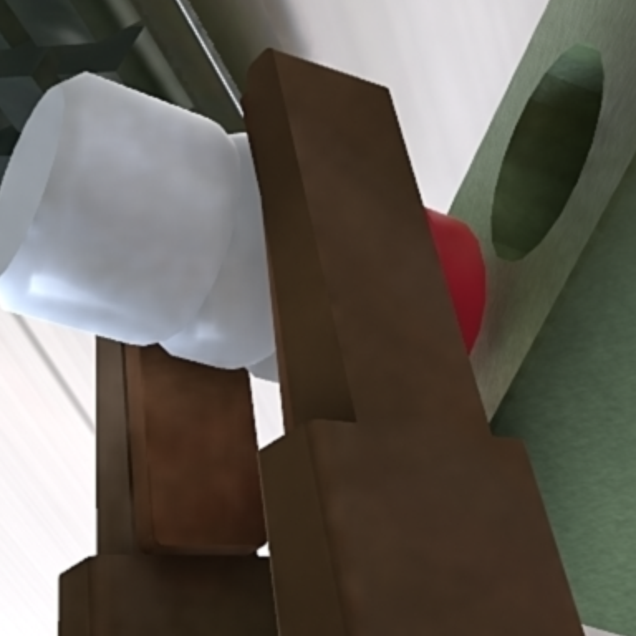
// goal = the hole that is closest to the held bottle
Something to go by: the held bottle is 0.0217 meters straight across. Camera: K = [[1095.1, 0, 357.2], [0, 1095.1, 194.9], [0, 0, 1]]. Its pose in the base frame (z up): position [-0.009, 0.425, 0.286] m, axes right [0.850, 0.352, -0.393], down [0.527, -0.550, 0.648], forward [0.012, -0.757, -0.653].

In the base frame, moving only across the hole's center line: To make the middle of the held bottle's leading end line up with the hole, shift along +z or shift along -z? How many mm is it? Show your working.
Move down in the image ≈ -19.7 mm, along [0.21, -0.64, 0.74]
Move farther from the camera ≈ -5.4 mm, along [-0.18, -0.77, -0.61]
z: -19.7 × 0.74 + -5.4 × -0.61 = -11.3 mm
So: 11.3 mm -z

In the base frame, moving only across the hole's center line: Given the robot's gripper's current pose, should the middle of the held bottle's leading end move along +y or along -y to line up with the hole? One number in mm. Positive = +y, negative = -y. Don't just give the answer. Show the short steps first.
Move down in the image ≈ -19.7 mm, along [0.21, -0.64, 0.74]
Move farther from the camera ≈ -5.4 mm, along [-0.18, -0.77, -0.61]
y: -19.7 × -0.64 + -5.4 × -0.77 = 16.8 mm
So: +16.8

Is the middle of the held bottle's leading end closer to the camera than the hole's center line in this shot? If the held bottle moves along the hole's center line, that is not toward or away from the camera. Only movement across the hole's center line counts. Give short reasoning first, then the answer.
Leading end at (428, 314), hole at (543, 151)
Gap along the axis ≈ 4.0 mm
Pushed straight in, it lands at (463, 325)
Its miss has a component of 17.0 px farther from the camera
Scale that way ≈ 3.17 px/mm
Offset = 17.0 / 3.17 = 5.4 mm
So: no

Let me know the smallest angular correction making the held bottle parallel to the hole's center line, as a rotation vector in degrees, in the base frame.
[4, -10, 13]

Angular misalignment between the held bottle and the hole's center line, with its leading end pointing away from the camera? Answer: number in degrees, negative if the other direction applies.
+17

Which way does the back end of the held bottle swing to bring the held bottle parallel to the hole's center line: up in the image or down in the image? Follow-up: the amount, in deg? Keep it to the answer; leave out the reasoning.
1° down

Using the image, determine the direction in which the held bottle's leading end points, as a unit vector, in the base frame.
[0.87, -0.23, -0.43]
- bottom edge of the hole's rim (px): (503, 262)
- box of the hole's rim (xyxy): [490, 42, 603, 261]
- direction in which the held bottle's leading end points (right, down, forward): [0.83, 0.31, 0.46]
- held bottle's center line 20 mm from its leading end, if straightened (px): (249, 254)
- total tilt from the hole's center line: 17°
